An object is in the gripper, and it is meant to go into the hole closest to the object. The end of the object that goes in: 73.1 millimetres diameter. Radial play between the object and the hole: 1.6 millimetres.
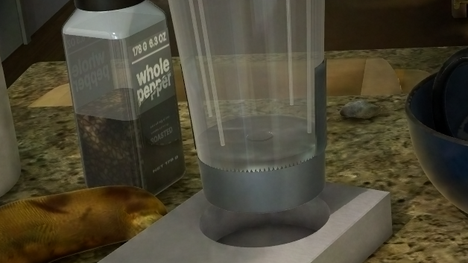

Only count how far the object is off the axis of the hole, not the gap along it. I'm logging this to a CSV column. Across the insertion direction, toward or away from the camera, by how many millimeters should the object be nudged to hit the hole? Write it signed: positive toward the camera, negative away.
4
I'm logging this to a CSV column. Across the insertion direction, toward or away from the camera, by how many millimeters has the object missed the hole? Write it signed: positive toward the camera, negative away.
-4
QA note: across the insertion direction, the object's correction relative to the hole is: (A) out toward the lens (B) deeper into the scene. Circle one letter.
A
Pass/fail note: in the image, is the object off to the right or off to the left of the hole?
Off to the right
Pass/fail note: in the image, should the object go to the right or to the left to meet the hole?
To the left
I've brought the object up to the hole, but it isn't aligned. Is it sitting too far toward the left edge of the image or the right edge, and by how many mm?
The right edge, 2 mm
